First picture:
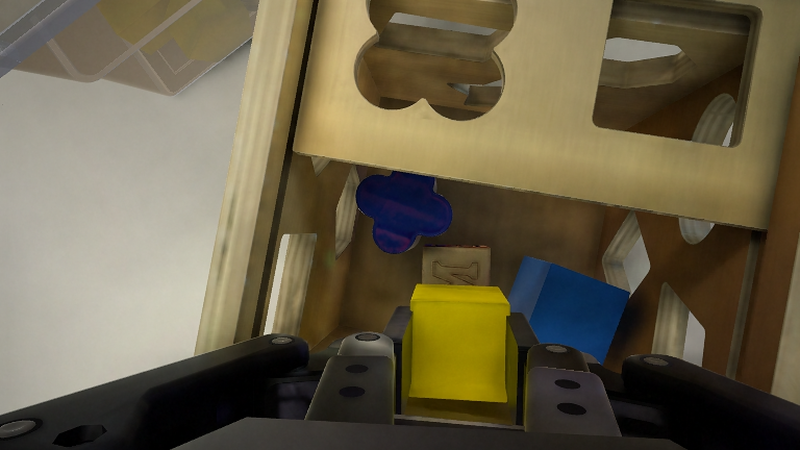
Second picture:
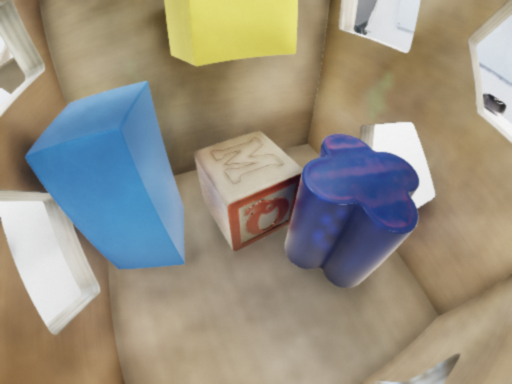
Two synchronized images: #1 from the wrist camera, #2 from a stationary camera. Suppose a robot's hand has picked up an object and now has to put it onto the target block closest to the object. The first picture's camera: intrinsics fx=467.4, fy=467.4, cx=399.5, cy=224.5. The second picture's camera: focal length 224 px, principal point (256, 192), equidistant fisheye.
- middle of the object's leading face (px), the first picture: (456, 325)
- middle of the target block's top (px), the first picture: (455, 281)
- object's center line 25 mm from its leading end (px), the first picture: (458, 346)
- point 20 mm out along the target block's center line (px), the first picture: (457, 286)
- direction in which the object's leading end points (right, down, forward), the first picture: [0.10, -0.04, 0.99]
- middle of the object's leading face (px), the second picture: (227, 51)
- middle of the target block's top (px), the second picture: (246, 159)
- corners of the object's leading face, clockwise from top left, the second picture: (170, 56), (246, 44), (296, 54), (195, 67)
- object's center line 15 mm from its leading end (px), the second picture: (225, 6)
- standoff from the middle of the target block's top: 35 mm
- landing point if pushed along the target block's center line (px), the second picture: (231, 141)
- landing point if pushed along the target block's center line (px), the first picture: (454, 310)

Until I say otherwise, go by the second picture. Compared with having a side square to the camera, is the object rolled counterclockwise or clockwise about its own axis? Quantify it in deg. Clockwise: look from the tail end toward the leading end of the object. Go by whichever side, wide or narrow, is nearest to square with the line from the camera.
counterclockwise, 24 deg

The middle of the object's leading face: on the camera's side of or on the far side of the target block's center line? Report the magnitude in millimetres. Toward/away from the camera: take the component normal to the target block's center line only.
far side, 12 mm

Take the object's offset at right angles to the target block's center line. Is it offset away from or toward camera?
Away

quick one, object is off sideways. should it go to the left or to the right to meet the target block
to the right

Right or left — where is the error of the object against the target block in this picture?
Left

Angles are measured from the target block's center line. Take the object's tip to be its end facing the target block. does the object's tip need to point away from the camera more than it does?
yes

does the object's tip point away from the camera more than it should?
no

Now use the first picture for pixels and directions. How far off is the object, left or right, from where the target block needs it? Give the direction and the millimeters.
1 mm left

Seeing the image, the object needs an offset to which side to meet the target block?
The right
